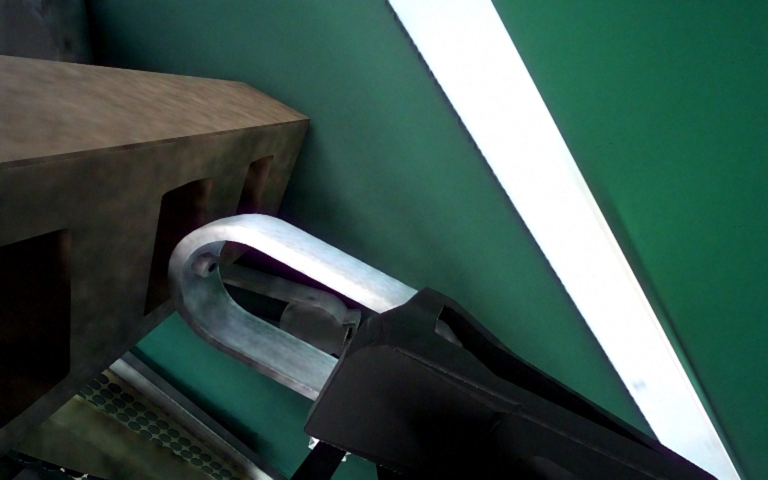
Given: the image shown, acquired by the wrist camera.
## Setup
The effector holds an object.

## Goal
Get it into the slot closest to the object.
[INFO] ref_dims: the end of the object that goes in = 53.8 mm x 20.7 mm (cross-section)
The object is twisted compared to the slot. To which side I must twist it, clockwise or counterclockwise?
Counterclockwise
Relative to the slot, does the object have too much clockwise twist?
Yes.
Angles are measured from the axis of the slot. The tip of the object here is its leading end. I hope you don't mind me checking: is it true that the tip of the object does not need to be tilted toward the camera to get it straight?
No
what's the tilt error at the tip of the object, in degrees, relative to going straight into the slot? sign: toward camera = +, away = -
-4°
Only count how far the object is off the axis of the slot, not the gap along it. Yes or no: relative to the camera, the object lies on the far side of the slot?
No
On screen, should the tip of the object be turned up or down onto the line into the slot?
down
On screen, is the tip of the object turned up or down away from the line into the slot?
up
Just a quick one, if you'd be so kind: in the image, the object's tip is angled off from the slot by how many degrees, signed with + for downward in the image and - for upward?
-2°
